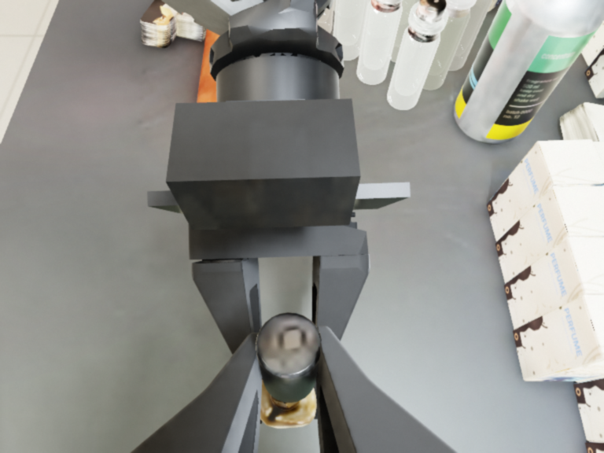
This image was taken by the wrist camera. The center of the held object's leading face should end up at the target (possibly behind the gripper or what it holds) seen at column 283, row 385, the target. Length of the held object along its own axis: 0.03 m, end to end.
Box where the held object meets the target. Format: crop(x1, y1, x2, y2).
crop(250, 320, 350, 420)
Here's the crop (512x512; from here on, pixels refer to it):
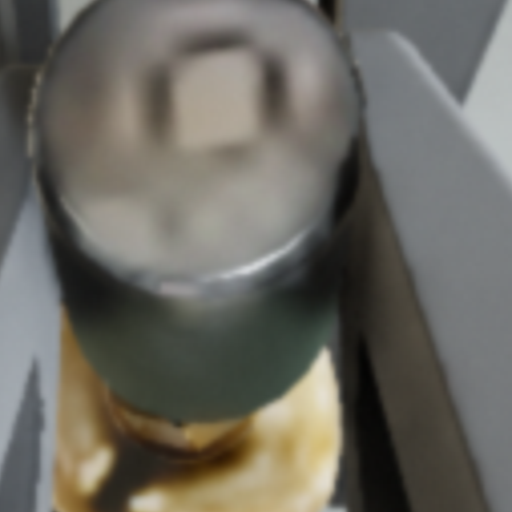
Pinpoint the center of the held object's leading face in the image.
(202, 281)
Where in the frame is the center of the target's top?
(171, 337)
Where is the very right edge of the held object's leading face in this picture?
(340, 281)
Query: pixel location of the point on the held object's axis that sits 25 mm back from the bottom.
(200, 147)
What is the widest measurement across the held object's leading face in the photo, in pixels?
285 px
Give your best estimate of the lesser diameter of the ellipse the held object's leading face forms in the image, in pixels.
275 px
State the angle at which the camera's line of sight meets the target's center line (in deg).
6°
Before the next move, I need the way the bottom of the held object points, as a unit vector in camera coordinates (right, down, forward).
[-0.02, 0.55, 0.83]
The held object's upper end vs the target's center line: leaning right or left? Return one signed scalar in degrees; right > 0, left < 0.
1
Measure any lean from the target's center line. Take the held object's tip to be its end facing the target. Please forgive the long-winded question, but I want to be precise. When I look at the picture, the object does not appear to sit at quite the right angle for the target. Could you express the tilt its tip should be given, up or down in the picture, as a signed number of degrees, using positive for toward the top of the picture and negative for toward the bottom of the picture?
+7°
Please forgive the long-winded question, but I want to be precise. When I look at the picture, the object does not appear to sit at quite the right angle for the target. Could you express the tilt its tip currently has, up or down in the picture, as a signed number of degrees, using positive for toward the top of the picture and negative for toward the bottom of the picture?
-7°
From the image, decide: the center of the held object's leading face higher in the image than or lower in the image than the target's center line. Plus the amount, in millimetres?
lower, 1 mm
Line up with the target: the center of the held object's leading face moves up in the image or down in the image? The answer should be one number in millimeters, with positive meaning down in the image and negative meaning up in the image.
-1
